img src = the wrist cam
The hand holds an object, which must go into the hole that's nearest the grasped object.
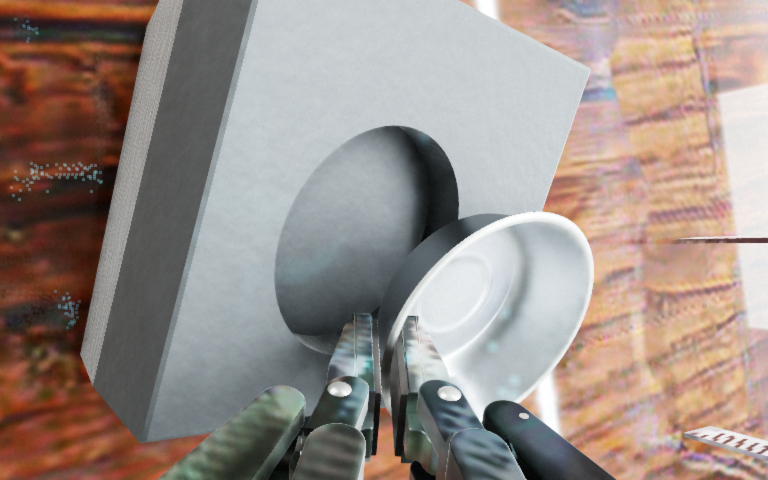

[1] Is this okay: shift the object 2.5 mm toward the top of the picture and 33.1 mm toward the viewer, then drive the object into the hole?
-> Not yet. Tilt the object's back end 11° toward the top of the picture and 5° away from the viewer, pivoting on its leading end. Then make that move, and push it straight in.
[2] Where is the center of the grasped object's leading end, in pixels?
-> (452,293)
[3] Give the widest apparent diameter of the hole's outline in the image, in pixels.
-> 243 px
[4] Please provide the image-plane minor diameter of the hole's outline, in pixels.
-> 165 px
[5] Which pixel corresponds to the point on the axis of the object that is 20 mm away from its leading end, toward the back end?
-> (492,329)
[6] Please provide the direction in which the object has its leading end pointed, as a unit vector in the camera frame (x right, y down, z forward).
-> [-0.51, -0.46, 0.72]
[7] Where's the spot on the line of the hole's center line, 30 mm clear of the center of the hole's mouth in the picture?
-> (453,284)
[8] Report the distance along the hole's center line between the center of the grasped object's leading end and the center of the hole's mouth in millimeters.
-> 7.6 mm
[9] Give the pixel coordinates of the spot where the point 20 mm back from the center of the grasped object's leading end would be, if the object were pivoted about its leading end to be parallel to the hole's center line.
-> (502,320)
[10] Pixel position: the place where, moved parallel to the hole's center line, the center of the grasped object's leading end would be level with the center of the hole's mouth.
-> (434,284)
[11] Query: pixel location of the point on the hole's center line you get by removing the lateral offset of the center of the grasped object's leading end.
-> (394,254)
